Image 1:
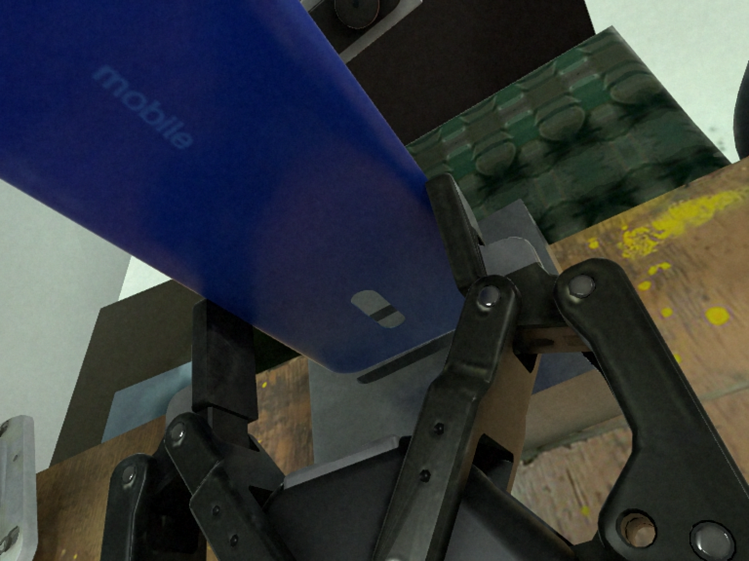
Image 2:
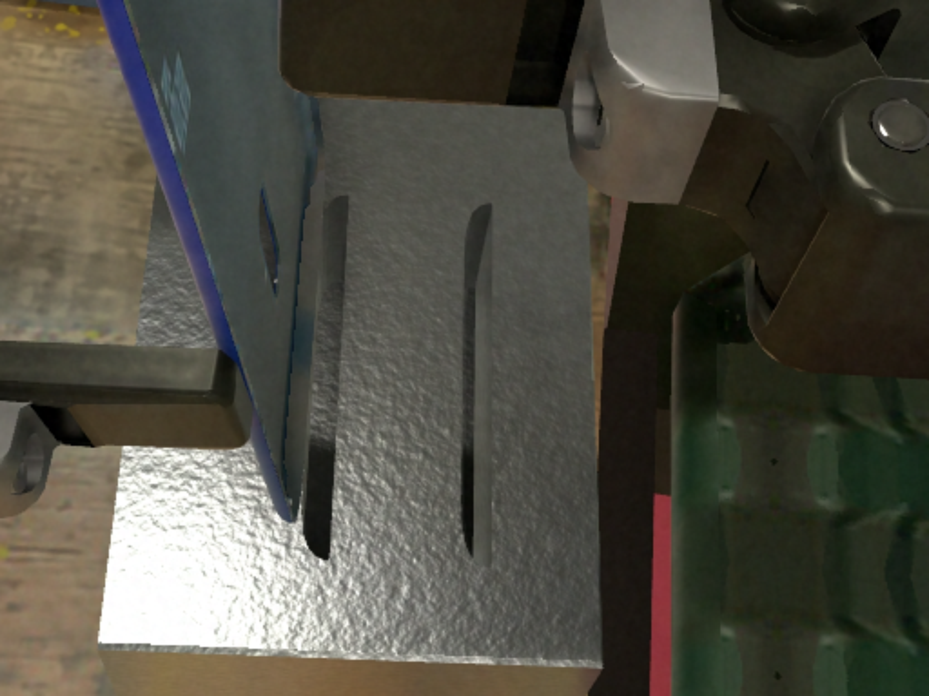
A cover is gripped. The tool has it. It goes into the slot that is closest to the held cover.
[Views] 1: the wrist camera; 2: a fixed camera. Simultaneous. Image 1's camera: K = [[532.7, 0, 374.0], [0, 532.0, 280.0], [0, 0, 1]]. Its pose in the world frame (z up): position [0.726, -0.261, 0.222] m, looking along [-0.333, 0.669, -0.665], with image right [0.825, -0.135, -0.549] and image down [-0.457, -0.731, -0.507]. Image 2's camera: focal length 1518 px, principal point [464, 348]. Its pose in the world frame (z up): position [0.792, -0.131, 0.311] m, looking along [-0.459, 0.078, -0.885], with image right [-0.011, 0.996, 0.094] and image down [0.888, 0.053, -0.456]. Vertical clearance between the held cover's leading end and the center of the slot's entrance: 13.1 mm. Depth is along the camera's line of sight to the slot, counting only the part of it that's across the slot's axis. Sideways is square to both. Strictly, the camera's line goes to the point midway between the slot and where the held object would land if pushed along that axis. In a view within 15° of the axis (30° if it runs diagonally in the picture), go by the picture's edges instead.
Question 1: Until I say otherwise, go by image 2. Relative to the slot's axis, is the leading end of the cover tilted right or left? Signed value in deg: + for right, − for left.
6
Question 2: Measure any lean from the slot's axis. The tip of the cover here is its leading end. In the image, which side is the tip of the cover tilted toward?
Right
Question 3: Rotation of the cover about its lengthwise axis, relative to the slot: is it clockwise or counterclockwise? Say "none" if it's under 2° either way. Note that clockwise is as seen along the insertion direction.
none
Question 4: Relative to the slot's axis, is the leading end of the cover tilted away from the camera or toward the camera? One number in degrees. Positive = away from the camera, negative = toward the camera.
2
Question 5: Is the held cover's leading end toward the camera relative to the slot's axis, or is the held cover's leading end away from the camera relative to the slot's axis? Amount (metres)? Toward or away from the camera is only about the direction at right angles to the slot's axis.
0.000 m
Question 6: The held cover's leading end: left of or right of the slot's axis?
Left
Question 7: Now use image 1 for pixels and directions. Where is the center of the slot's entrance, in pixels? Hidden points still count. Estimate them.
[434, 346]
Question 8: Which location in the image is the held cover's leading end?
[422, 341]
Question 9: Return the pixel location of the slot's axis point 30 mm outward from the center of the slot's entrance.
[397, 313]
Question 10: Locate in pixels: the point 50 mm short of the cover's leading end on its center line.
[356, 285]
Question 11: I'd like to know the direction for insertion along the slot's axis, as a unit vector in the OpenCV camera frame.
[0.55, 0.51, 0.66]
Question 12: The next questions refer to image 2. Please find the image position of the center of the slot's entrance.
[325, 365]
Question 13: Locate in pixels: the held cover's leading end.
[302, 335]
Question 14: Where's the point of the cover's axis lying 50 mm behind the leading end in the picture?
[271, 199]
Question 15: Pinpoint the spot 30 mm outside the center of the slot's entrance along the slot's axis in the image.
[327, 290]
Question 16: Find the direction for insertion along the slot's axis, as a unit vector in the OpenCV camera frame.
[-0.09, 0.46, 0.88]
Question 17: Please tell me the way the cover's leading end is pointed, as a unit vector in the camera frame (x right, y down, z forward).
[0.00, 0.42, 0.91]
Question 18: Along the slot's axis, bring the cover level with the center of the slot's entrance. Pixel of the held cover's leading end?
[302, 366]
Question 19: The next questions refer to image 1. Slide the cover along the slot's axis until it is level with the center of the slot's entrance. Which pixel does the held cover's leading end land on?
[437, 355]
